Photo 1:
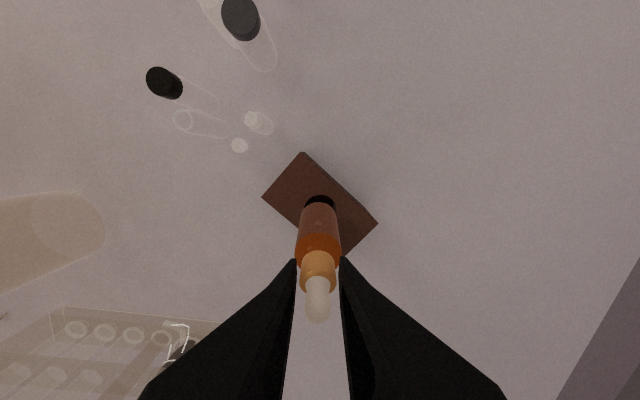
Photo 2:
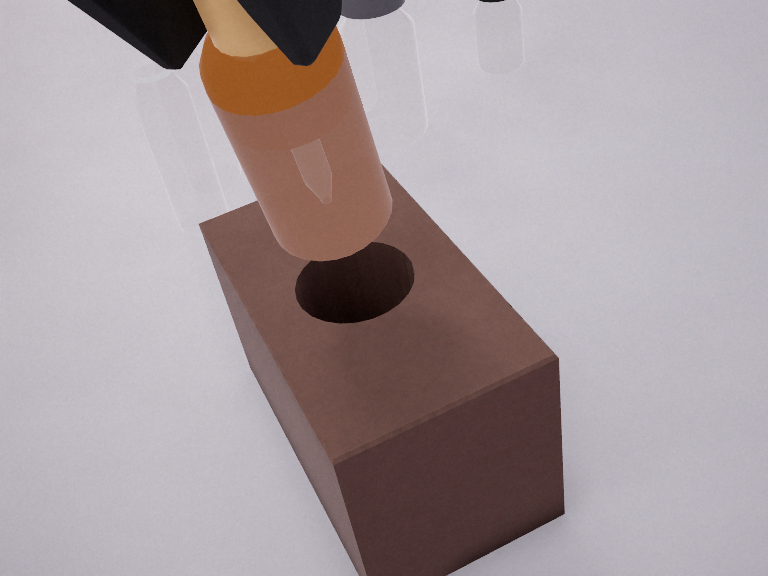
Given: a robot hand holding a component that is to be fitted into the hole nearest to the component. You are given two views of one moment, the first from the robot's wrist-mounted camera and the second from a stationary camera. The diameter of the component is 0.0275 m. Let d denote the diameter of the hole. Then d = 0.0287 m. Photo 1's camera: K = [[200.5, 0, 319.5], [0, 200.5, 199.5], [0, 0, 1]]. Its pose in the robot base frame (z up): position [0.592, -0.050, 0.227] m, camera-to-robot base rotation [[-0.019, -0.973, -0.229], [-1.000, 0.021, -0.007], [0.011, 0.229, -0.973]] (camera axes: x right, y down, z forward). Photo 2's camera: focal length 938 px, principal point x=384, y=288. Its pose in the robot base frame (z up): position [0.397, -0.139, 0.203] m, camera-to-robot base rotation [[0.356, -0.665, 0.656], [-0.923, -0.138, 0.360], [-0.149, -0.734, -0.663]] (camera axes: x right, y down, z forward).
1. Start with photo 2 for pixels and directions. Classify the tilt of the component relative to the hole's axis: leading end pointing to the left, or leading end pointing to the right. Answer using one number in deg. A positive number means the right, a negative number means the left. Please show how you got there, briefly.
Leading end at x=333, y=217
30 mm back along its center line: x=294, y=117
If it were straight, that would be at x=306, y=101
The difference has a component of 15.0 px to the left
At about 4.95 px/mm, that's 15.0 / 4.95 = 3.0 mm
Its rear end leans asin(3.0 / 30) = 6° that way, so its leading end points to the right
Final answer: 6
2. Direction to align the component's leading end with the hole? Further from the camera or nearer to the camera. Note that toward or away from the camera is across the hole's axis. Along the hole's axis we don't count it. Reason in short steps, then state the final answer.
Photo 2: leading end at x=333, y=217, hole at x=354, y=280
Photo 1: leading end at x=318, y=217, hole at x=320, y=210
Let g be the gap along the axis, d the offset away from photo 2's camera, and s the offset to the right in photo 2
s ≈ -1.3 mm
In photo 2 it looks 15.0 mm out along the axis: 0.76 g + 0.65 d = 15.0
In photo 1 it looks 5.0 mm out along the axis: 0.28 g - 0.83 d - 0.48 s = 5.0
Solving: g = 18.8 mm, d = 1.1 mm
Final answer: nearer
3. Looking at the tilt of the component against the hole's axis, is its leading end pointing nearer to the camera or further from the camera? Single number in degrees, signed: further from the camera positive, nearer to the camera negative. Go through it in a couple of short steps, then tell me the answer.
If it were straight, the component would be seen about 53° from end-on
It's seen about 45° from end-on
Its rear end leans 53 - 45 = 8° nearer to the camera, so its leading end points further from the camera
Final answer: 8
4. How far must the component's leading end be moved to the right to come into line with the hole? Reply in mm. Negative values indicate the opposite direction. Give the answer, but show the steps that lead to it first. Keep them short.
Leading end at x=333, y=217, hole at x=354, y=280
Gap along the axis ≈ 18.8 mm
Pushed straight in, it lands at x=348, y=278
Its miss has a component of 5.6 px to the left
Scale that way ≈ 4.2 px/mm
Offset = 5.6 / 4.2 = 1.3 mm
Final answer: 1.3
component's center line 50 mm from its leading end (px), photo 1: x=318, y=260
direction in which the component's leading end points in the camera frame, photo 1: [0.00, -0.40, 0.92]
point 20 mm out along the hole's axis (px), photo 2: x=339, y=214
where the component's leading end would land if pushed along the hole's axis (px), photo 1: x=318, y=210
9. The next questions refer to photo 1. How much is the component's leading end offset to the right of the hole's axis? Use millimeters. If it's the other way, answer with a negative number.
-1.7
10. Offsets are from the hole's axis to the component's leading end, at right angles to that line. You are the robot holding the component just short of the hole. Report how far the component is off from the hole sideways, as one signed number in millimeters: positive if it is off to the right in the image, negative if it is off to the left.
-1.7 mm
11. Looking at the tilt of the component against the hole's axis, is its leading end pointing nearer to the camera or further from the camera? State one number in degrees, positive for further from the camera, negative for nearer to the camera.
-10
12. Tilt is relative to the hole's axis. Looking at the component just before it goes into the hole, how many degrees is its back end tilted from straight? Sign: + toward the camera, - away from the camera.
-10°
